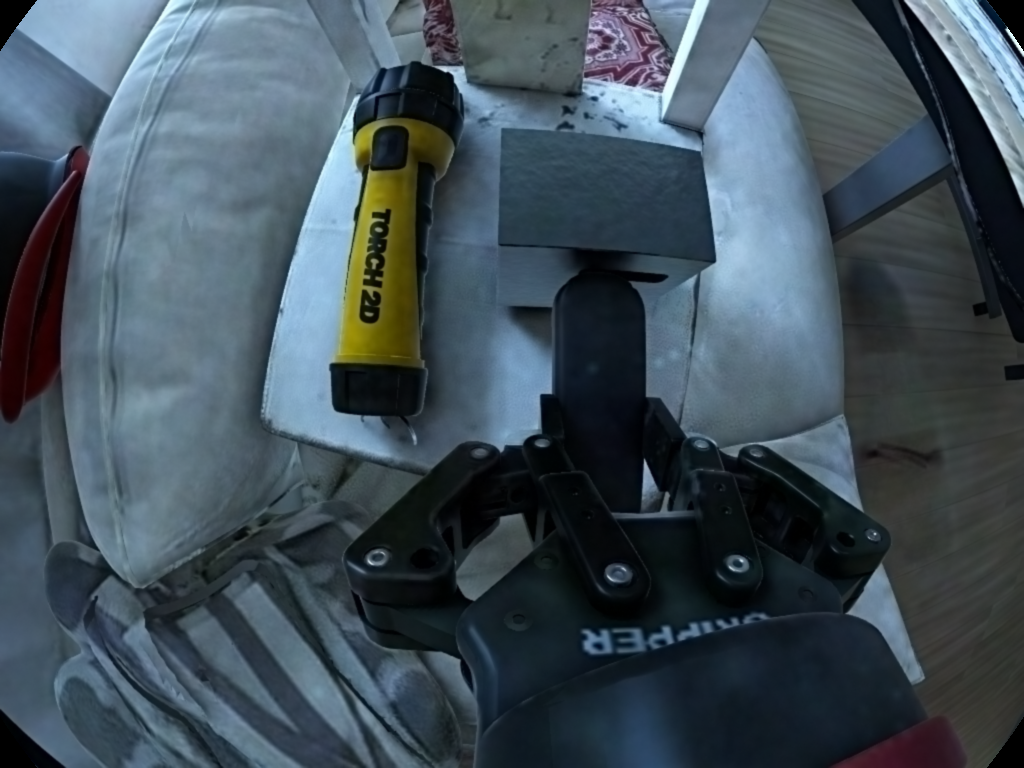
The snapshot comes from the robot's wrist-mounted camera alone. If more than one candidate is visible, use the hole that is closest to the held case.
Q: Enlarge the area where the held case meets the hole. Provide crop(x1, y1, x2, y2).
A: crop(390, 190, 740, 540)
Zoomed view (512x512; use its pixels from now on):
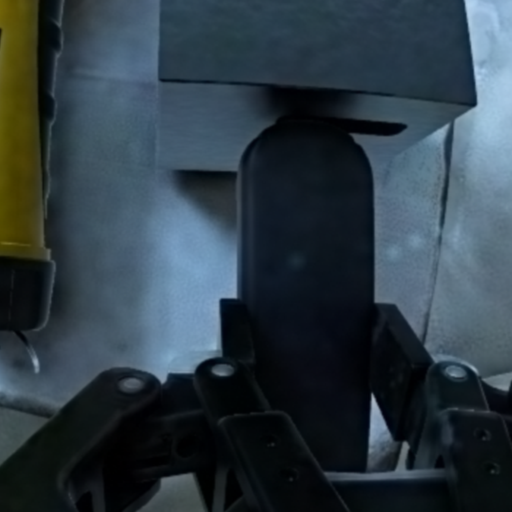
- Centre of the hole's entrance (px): (341,125)
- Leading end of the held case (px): (304,122)
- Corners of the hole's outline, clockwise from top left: (280,113), (412,124), (394,136), (271,128)
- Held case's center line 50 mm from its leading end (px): (305,301)
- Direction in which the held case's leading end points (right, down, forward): [0.00, -1.00, -0.02]

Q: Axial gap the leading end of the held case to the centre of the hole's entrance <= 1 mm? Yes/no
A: Yes
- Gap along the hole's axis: 0.7 mm
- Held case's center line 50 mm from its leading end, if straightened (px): (305,301)

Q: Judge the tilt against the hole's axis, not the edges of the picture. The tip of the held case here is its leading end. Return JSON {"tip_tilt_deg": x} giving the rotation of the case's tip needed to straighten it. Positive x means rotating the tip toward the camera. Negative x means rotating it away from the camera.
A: {"tip_tilt_deg": -3.1}

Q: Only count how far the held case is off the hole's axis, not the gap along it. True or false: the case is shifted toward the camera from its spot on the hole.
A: True

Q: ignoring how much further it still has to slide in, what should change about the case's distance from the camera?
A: make it farther

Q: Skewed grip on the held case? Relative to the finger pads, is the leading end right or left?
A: Left

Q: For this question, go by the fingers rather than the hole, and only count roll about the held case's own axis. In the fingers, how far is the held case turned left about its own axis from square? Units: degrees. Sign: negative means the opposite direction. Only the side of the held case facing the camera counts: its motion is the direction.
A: -6.4

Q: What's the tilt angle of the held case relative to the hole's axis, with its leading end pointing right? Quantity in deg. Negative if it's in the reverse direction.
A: 0.0

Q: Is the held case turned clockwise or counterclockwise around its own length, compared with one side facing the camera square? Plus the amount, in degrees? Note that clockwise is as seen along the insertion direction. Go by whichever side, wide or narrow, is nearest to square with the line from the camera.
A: Clockwise, 17.0°
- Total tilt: 3.1°
